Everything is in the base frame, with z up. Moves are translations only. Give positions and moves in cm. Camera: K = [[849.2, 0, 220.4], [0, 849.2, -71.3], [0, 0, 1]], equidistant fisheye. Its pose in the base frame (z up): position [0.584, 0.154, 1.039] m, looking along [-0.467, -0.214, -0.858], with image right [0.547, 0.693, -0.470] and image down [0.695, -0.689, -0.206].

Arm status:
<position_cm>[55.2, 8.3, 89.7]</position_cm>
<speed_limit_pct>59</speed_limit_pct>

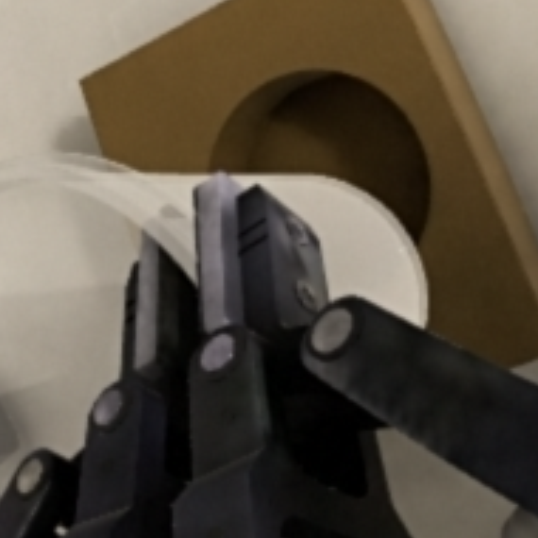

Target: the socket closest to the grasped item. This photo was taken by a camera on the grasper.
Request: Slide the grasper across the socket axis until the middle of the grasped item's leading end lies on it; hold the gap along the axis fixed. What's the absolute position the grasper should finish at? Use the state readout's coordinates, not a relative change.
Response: [52.1, 9.6, 89.7]
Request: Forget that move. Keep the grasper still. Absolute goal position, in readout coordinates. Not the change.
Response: [55.2, 8.3, 89.7]
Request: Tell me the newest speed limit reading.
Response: 59%
